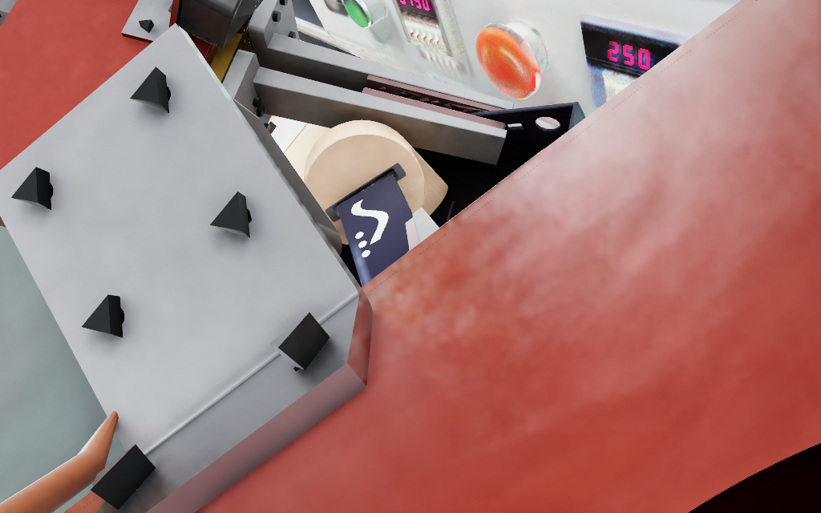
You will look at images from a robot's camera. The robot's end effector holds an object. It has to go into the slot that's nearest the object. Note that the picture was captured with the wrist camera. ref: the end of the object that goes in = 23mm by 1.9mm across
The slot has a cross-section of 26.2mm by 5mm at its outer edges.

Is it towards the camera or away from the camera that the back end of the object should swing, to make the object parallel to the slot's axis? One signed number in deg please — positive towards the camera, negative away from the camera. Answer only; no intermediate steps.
12

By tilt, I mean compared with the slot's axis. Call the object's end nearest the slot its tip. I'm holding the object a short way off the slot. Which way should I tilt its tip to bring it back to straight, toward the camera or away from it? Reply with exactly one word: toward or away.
away

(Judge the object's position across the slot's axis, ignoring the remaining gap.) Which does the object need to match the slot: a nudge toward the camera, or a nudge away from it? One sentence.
It needs a nudge away from the camera.

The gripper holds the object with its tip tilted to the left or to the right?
The tip is tilted to the left.

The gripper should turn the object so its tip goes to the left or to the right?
So the tip goes to the right.

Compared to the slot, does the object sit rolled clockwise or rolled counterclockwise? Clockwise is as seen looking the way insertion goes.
clockwise

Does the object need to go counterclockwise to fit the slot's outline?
Yes

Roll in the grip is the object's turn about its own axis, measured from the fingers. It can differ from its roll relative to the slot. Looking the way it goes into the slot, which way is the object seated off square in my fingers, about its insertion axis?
Clockwise

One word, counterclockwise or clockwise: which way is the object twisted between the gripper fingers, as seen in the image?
clockwise
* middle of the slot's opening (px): (365,192)
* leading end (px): (365,191)
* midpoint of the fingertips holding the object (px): (393,273)
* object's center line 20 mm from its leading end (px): (378,223)
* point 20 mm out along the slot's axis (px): (370,214)
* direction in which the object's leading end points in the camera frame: [-0.27, -0.60, 0.76]
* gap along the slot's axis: 3.7 mm
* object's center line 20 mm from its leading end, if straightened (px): (370,213)
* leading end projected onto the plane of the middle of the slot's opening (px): (364,187)
